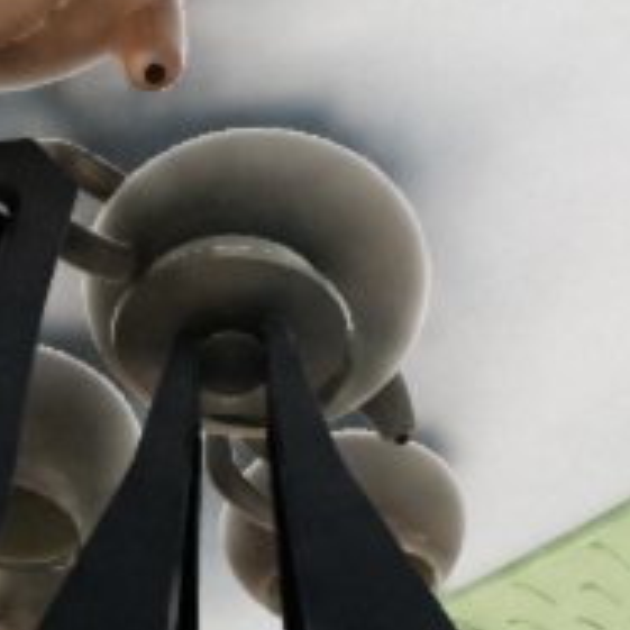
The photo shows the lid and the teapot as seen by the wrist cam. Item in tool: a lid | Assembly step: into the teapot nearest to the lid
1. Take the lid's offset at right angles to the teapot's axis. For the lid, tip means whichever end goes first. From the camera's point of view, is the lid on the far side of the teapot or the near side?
The near side

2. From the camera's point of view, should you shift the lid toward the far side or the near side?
The far side

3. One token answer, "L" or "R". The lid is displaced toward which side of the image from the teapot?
L

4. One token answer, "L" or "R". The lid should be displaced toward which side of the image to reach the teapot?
R

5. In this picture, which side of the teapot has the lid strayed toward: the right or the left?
It has strayed toward the left.

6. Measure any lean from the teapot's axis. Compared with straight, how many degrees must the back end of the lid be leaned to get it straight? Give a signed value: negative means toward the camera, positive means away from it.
-5°
